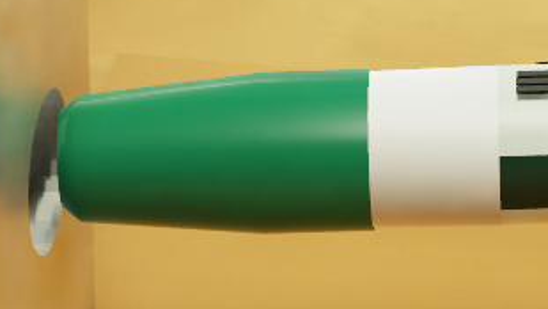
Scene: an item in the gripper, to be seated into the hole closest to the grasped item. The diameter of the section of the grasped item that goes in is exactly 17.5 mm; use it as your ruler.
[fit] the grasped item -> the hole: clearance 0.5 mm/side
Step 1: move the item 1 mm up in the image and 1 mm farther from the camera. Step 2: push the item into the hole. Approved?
No. That move goes the wrong way. Tilt the item's back end 6 deg down in the image and 6 deg closer to the camera, pivoting on its leading end. Move the item 1 mm down in the image and 1 mm farther from the camera. Then slide it straight in.

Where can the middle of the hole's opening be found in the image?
(48, 171)

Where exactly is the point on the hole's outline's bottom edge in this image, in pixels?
(42, 256)

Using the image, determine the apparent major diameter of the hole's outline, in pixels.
168 px

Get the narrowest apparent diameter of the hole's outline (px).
38 px

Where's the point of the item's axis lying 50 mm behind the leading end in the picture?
(518, 149)

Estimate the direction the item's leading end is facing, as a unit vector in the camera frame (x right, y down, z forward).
[-1.00, 0.02, 0.05]

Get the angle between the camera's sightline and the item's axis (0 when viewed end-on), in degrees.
83 deg

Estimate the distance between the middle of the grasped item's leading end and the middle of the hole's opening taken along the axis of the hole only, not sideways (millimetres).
2 mm

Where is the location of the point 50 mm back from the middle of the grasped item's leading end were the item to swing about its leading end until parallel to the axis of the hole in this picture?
(514, 193)

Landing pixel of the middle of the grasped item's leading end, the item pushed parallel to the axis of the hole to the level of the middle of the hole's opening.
(47, 158)

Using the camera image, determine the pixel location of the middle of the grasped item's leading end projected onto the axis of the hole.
(63, 172)
